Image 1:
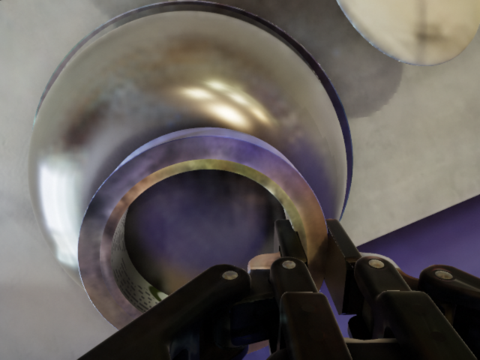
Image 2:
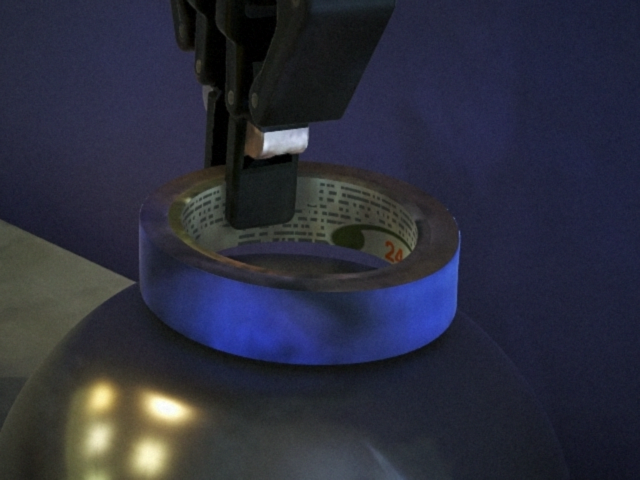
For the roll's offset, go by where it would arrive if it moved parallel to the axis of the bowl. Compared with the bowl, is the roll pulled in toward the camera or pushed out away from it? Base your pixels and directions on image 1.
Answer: Pushed out
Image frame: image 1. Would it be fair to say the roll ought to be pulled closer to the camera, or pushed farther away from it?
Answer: pulled
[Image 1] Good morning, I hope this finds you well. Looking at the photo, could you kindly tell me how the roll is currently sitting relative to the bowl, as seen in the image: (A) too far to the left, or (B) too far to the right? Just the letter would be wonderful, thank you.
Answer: B
